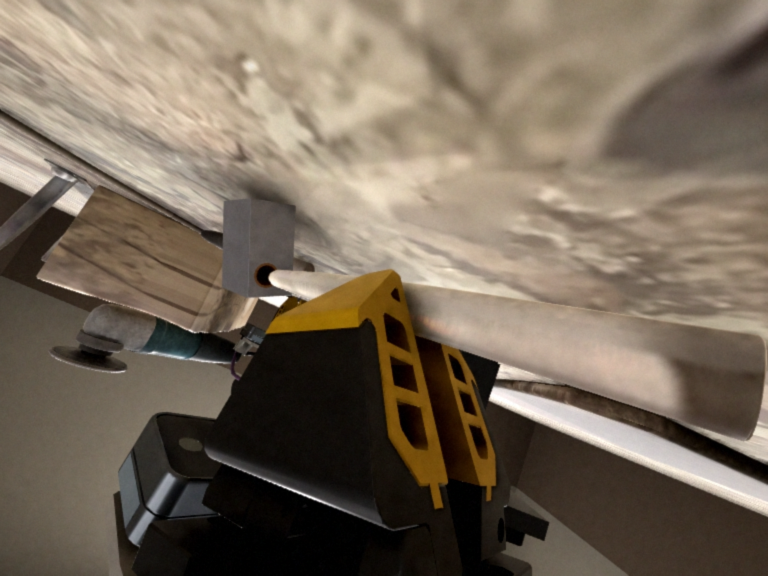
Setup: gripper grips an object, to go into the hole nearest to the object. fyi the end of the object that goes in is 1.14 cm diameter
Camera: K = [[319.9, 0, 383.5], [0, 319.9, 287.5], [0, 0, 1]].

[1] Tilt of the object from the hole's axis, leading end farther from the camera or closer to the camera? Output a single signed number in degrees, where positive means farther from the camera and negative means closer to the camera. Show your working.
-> If it were straight, the object would be seen about 27° from end-on
It's seen about 28° from end-on
Its rear end leans 28 - 27 = 1° farther from the camera, so its leading end points closer to the camera
Final answer: -1

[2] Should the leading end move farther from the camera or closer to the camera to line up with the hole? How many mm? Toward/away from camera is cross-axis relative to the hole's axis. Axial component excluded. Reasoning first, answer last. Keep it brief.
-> Leading end at (273, 277), hole at (266, 275)
Gap along the axis ≈ 17.2 mm
Pushed straight in, it lands at (260, 273)
Its miss has a component of 6.7 px closer to the camera
Scale that way ≈ 1.63 px/mm
Offset = 6.7 / 1.63 = 4.1 mm
Final answer: 4.1 mm farther
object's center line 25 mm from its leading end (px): (298, 282)
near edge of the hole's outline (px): (256, 272)
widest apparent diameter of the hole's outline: 21 px
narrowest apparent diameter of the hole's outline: 19 px
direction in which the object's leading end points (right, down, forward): [-0.72, -0.13, 0.68]
